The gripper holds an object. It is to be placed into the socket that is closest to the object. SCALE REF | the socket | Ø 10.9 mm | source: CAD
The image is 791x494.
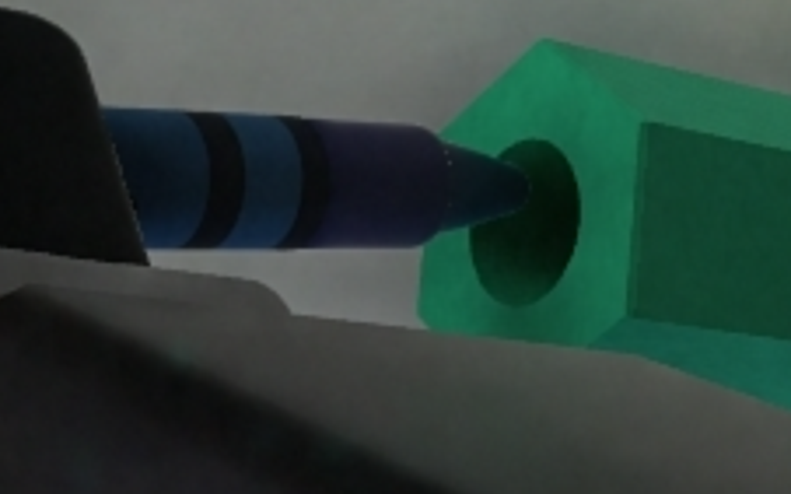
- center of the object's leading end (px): (522, 189)
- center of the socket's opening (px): (523, 222)
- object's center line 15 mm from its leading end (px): (335, 184)
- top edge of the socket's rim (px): (538, 138)
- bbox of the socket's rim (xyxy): [469, 138, 580, 307]
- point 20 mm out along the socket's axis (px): (266, 178)
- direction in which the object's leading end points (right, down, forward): [0.73, 0.06, 0.69]
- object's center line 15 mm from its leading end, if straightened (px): (332, 154)
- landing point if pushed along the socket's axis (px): (530, 190)

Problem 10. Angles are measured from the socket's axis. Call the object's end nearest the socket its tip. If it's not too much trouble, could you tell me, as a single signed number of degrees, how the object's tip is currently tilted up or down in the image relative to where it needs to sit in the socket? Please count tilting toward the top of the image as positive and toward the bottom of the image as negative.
+7°

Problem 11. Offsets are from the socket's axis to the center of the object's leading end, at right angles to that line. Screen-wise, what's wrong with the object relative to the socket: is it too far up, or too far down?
It's too far up on the screen.

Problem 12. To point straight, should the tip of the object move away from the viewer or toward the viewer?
toward

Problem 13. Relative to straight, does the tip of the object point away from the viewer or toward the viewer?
away
